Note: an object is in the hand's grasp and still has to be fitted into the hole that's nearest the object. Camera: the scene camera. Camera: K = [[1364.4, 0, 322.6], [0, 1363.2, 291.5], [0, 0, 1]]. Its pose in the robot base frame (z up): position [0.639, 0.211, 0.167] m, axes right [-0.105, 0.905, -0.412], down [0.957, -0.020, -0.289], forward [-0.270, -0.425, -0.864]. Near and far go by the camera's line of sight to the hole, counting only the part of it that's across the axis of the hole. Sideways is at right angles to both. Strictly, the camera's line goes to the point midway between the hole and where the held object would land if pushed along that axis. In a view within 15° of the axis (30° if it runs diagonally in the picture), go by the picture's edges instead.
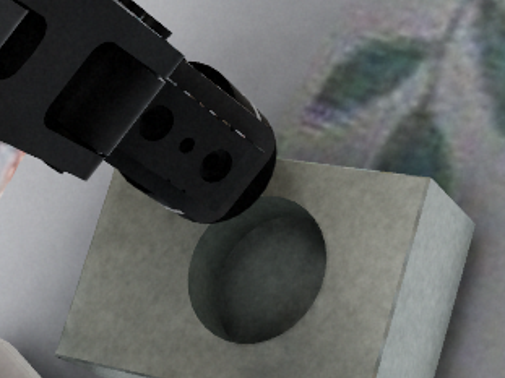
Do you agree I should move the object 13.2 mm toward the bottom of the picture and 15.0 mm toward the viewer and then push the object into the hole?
Yes. It's already straight, so go ahead.
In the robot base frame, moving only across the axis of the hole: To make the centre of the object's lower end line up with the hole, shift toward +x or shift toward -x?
+x
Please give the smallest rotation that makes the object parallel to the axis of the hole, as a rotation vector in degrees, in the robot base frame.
[1, 0, 0]
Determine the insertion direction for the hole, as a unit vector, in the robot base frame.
[0.00, 0.00, -1.00]
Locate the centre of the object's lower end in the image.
[221, 164]
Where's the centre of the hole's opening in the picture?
[255, 268]
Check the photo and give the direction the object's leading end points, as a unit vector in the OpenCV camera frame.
[0.40, 0.29, 0.87]
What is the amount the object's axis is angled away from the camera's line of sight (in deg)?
36
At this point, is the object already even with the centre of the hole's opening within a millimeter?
No
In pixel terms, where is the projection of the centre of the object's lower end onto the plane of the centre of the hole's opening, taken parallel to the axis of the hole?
[244, 183]
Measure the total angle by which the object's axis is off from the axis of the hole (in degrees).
1
